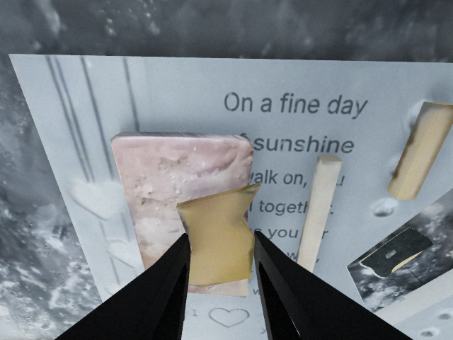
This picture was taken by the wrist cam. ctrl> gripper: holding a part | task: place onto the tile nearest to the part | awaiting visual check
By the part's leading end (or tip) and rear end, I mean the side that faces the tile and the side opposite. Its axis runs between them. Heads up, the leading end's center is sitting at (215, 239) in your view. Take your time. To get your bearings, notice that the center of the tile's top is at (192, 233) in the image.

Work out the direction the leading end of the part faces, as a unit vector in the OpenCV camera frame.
[-0.04, -0.44, 0.90]

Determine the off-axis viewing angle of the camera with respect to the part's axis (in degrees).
45 deg

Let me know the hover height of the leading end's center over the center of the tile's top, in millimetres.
4.1 mm

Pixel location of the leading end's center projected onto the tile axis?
(191, 238)

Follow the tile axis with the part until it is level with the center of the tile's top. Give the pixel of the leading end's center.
(216, 233)

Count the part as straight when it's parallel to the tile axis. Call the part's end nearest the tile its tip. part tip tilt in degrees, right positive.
-4

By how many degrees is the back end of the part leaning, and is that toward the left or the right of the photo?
4°, toward the right.

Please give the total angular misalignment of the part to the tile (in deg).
4 deg
